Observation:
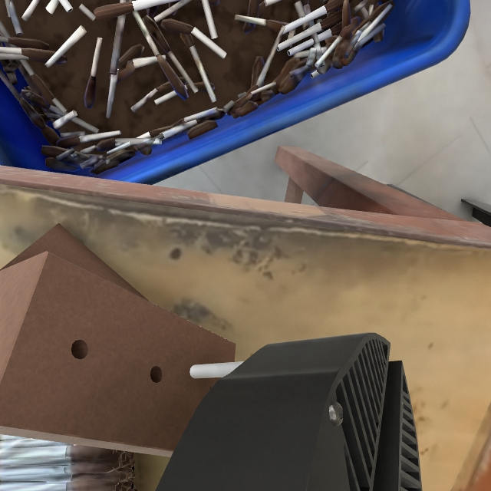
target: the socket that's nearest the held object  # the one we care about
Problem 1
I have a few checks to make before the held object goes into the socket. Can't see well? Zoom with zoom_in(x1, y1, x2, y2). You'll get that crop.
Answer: zoom_in(110, 300, 250, 440)
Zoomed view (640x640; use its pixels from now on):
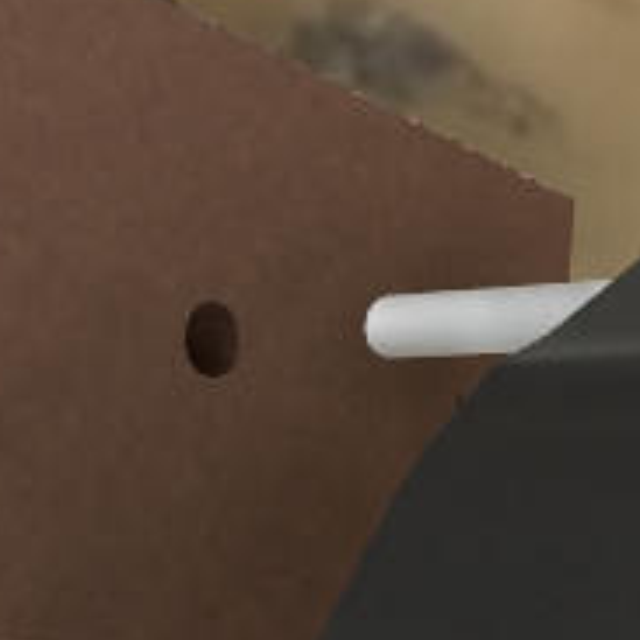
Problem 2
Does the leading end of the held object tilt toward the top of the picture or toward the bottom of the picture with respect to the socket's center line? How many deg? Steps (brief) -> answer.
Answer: Leading end at [384, 326]
10 mm back along its center line: [480, 320]
If it were straight, that would be at [483, 315]
The difference has a component of 4.6 px toward the bottom of the picture
At about 13.71 px/mm, that's 4.6 / 13.71 = 0.3 mm
Its tail end leans asin(0.3 / 10) = 2° that way, so its leading end points toward the top of the picture
Final answer: 2° up
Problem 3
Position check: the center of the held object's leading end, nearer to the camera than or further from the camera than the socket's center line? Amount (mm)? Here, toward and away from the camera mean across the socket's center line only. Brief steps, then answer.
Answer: Leading end at [384, 326], socket at [212, 339]
Gap along the axis ≈ 16.3 mm
Pushed straight in, it lands at [237, 343]
Its miss has a component of 25.2 px further from the camera
Scale that way ≈ 8.91 px/mm
Offset = 25.2 / 8.91 = 2.8 mm
Final answer: 2.8 mm further
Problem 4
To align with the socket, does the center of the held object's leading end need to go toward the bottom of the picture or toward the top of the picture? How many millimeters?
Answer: 0.5 mm up
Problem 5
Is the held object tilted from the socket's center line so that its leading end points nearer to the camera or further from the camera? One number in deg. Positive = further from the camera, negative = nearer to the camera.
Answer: 2
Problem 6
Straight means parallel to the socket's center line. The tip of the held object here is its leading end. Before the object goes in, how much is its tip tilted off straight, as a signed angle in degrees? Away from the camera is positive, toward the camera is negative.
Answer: +2°
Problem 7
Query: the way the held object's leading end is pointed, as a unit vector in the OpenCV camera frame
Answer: [-0.80, 0.22, 0.56]
